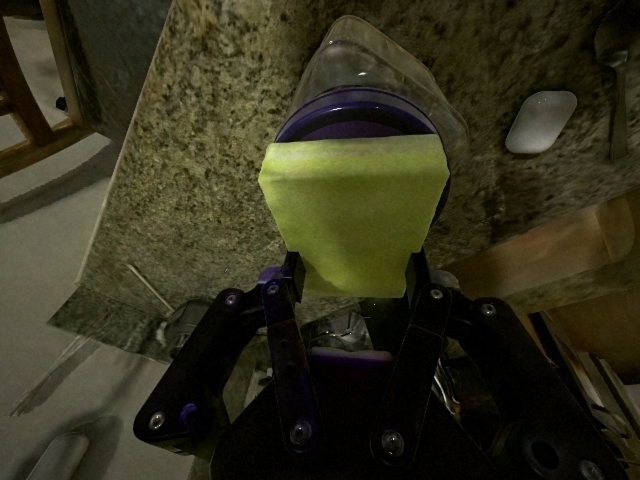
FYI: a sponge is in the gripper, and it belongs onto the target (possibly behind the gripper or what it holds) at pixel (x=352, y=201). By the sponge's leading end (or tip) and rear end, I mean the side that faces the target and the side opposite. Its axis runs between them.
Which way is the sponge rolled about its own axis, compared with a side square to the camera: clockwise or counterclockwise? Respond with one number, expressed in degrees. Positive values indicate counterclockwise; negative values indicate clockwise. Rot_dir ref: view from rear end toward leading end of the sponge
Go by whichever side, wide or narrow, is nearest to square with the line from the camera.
2
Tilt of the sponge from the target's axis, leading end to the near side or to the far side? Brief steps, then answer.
If it were straight, the sponge would be seen about 42° from end-on
It's seen about 53° from end-on
Its rear end leans 53 - 42 = 11° to the far side, so its leading end points to the near side
Answer: near side
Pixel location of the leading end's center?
(352, 225)
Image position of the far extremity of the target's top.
(350, 259)
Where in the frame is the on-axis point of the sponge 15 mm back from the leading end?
(352, 247)
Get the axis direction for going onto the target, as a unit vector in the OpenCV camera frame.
[0.11, -0.71, 0.69]
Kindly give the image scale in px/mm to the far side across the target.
1.3
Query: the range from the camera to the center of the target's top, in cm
16.4 cm
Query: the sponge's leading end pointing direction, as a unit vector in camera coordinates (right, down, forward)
[0.08, -0.83, 0.55]
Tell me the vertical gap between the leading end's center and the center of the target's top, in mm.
19.9
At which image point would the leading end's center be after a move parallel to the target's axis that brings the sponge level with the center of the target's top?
(353, 203)
